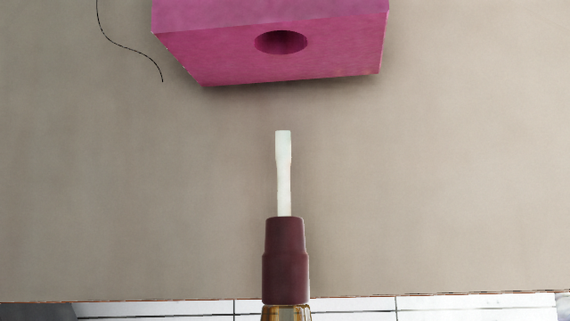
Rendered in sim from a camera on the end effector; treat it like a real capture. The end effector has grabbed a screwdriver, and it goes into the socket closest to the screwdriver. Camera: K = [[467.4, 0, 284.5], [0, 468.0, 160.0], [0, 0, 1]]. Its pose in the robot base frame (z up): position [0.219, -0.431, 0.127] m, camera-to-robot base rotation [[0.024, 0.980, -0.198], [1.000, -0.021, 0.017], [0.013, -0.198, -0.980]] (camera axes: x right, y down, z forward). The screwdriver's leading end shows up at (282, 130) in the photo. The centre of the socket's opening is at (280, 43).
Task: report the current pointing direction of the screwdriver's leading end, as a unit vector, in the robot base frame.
[-1.00, 0.01, -0.04]

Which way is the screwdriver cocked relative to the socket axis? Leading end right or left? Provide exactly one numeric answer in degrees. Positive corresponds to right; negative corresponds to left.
0

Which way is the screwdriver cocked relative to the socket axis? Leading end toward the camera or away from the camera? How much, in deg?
away, 2°

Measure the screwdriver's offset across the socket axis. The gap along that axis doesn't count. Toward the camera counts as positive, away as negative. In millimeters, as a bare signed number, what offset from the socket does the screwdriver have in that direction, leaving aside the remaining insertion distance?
2.3

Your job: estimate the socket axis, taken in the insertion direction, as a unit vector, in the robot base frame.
[-1.00, 0.00, 0.00]

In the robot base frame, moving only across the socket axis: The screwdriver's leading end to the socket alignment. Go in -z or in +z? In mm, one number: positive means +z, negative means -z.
-2.3
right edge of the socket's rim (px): (308, 42)
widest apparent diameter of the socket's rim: 55 px
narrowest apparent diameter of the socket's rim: 25 px
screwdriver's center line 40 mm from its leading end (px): (285, 295)
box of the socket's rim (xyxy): [253, 30, 308, 54]
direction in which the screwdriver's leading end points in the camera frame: [-0.02, -0.97, 0.23]

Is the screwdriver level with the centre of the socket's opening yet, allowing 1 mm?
no
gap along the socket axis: 25.0 mm
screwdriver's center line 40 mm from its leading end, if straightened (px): (286, 294)
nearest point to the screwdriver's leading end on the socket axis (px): (283, 133)
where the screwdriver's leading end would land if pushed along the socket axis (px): (280, 39)
